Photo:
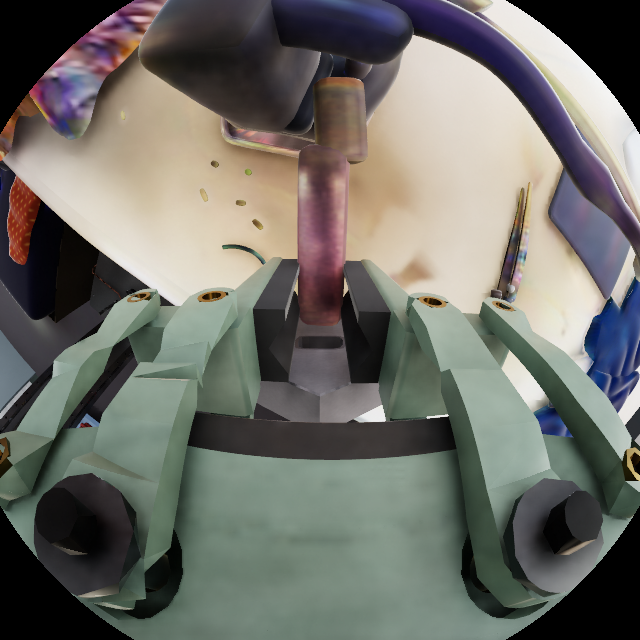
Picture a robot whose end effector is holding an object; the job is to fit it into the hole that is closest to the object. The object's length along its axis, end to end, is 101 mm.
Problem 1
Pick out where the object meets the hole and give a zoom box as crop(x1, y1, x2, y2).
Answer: crop(190, 160, 440, 410)
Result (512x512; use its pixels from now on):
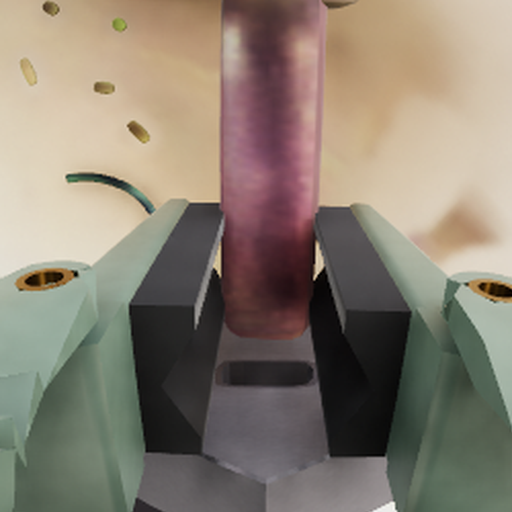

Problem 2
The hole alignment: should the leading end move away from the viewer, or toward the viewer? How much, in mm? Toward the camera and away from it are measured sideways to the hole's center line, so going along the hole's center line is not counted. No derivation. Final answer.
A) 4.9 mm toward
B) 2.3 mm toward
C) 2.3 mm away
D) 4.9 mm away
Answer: A

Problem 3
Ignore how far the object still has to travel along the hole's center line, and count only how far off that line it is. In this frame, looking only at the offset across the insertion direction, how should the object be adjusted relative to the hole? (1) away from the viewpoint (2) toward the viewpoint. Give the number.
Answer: 2
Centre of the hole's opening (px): [267, 373]
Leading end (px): [269, 335]
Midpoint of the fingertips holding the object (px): [268, 257]
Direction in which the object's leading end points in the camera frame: [-0.01, 0.89, 0.46]
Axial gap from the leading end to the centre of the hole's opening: 6.3 mm
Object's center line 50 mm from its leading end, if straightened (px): [270, 87]
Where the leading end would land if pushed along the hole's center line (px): [268, 361]
